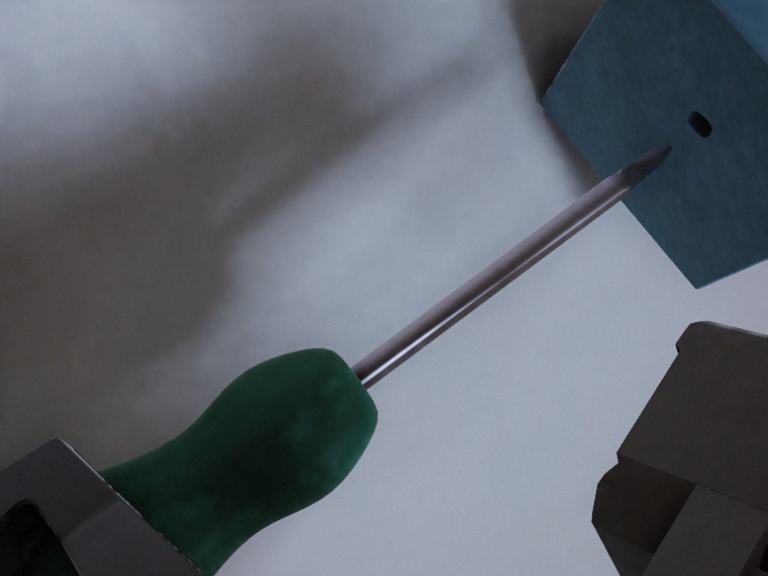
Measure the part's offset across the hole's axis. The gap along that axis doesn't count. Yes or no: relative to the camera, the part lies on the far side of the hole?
Yes
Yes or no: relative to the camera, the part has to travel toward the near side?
Yes
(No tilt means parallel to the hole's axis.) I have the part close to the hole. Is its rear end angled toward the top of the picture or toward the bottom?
Top
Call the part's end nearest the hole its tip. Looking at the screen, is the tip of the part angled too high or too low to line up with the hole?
Too low
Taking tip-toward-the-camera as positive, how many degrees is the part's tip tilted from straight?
2 degrees
